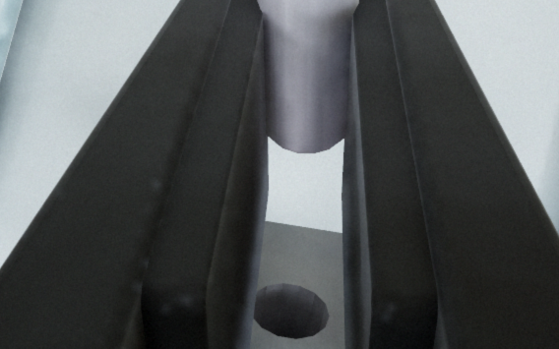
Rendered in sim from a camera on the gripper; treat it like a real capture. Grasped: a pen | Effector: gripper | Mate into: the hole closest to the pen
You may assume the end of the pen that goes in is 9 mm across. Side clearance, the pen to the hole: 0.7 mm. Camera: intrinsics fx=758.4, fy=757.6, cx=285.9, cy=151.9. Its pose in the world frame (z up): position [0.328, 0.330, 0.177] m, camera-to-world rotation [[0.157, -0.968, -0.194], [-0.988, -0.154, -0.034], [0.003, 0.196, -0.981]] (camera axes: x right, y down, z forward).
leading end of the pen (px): (306, 131)
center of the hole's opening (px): (289, 309)
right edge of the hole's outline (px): (329, 317)
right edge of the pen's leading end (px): (350, 135)
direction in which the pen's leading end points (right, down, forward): [0.01, 0.78, 0.62]
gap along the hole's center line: 29 mm
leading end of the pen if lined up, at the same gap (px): (330, 106)
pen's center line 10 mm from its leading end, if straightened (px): (324, 38)
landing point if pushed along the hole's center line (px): (266, 344)
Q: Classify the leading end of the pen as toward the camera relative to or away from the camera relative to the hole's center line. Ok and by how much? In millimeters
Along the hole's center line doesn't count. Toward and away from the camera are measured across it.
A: toward, 7 mm
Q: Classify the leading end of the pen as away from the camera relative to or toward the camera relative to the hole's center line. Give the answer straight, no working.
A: toward
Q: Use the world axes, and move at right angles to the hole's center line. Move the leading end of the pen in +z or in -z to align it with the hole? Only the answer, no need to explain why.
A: -z
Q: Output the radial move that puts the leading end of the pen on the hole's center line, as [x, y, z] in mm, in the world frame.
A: [2.1, -2.4, -6.3]
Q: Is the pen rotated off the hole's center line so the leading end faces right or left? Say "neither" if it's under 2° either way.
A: right
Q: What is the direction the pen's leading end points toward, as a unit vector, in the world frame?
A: [-0.88, -0.15, -0.46]
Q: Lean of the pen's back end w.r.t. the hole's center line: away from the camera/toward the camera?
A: toward
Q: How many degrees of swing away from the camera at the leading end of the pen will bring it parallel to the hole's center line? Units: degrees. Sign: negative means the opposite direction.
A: -10
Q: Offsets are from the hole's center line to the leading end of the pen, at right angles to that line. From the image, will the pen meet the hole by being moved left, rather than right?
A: No
